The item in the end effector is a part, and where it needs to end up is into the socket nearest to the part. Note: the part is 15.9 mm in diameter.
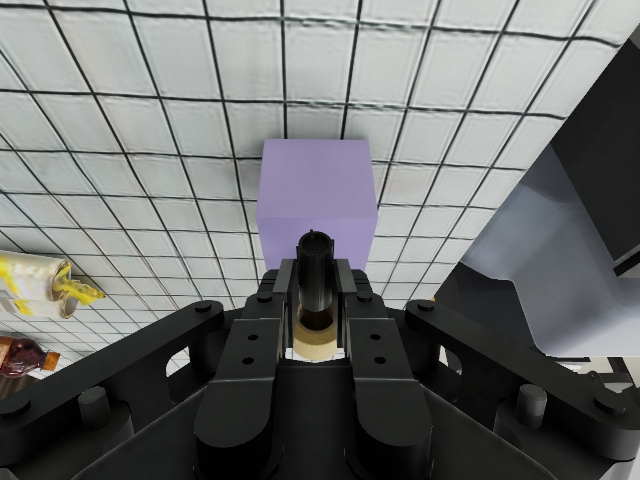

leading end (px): (315, 297)
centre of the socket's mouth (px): (316, 312)
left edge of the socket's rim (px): (297, 312)
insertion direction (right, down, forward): [-0.01, 0.56, 0.83]
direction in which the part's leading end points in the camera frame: [-0.01, 0.63, 0.78]
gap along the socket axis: 25.5 mm
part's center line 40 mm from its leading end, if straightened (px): (315, 253)
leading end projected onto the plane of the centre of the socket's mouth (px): (315, 317)

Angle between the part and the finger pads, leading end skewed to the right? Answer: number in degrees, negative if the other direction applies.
0

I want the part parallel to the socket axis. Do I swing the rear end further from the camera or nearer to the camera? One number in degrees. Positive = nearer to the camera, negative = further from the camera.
5

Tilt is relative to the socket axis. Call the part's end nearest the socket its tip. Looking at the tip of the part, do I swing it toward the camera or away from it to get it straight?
Away

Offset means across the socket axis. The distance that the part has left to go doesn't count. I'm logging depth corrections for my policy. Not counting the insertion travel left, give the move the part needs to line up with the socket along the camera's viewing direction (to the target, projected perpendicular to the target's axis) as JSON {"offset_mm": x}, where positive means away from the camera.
{"offset_mm": 2.9}

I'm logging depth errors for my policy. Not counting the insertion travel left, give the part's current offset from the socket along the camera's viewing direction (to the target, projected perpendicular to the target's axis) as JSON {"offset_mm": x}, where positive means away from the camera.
{"offset_mm": -2.9}

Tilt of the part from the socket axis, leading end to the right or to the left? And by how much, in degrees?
0 degrees

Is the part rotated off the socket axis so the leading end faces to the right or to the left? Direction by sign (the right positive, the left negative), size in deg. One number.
0
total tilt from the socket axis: 5 degrees
